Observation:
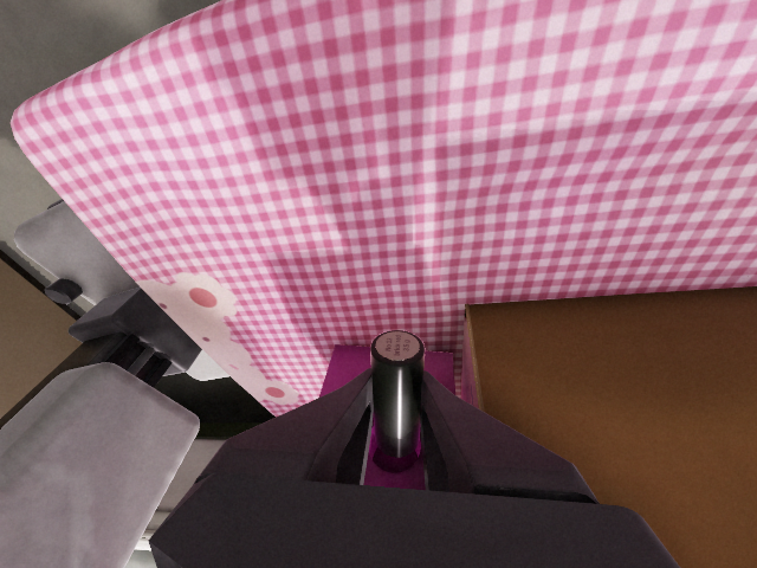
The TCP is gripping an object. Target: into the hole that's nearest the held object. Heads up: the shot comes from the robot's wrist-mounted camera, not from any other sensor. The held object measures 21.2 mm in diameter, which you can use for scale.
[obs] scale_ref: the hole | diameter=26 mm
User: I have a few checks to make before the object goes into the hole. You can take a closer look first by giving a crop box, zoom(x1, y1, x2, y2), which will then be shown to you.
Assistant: zoom(290, 300, 510, 520)
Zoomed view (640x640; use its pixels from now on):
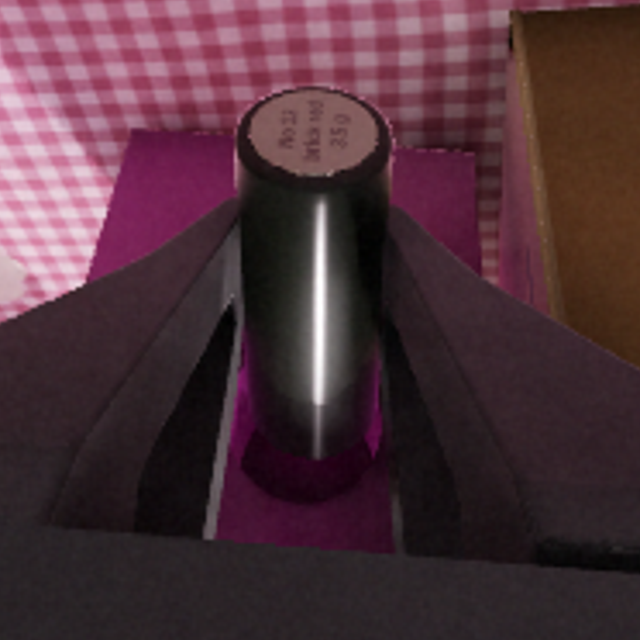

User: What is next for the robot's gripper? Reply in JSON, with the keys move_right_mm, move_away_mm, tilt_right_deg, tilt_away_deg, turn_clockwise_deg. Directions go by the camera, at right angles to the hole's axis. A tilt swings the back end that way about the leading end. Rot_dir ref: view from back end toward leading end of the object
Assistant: {"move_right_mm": -1.6, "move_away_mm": 0.2, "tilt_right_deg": -2, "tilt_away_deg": -13, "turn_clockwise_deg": 0}
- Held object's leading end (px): (311, 392)
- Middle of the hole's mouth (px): (303, 414)
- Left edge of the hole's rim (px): (226, 418)
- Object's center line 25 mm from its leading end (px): (312, 282)
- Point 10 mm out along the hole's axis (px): (301, 389)
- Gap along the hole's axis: 9.1 mm
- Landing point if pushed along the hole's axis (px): (312, 415)
